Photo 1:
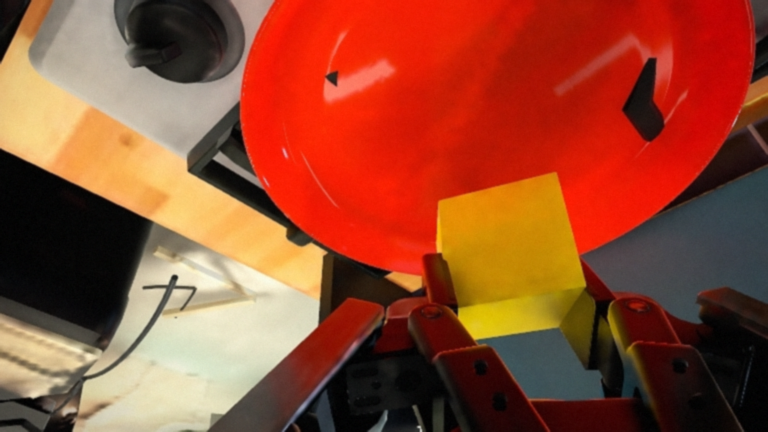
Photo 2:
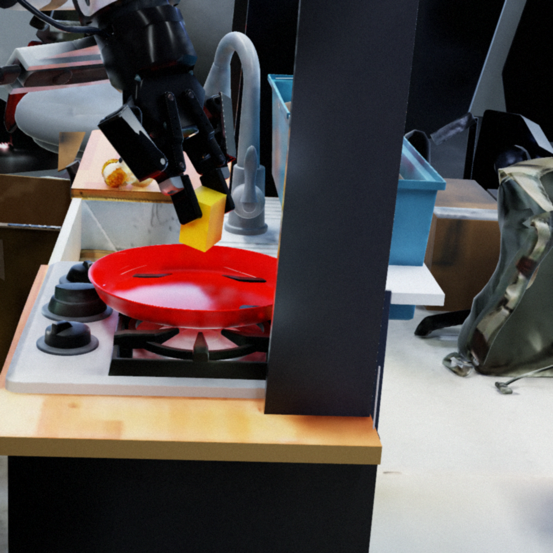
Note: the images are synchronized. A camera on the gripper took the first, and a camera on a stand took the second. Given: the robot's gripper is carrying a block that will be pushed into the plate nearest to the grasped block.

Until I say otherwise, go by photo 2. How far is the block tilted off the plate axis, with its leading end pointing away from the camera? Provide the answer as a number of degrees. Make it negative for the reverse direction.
3.4

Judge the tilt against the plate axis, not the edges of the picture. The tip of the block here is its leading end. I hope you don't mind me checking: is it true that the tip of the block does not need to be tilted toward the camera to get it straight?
No

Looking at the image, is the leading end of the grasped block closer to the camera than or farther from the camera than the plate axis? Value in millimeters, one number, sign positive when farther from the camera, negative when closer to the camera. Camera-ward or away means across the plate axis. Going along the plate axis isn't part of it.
-2

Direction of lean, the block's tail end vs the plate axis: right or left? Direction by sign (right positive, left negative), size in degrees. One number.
4.2

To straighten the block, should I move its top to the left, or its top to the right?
Top to the left
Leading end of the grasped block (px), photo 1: [490, 211]
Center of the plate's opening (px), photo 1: [482, 148]
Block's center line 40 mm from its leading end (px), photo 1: [507, 318]
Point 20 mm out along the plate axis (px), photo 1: [490, 186]
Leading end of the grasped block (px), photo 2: [200, 240]
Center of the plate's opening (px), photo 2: [197, 274]
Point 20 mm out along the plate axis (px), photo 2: [198, 251]
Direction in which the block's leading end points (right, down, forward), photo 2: [-0.14, 0.93, 0.35]
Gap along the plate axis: 30 mm
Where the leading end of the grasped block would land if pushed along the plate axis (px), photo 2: [198, 275]
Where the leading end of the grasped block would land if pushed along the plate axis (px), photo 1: [479, 152]

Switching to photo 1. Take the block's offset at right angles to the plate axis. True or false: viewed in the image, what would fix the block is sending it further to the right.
True

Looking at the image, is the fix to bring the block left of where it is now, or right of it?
The fix is to bring it right.

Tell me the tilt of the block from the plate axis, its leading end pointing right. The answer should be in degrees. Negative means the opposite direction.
1.2
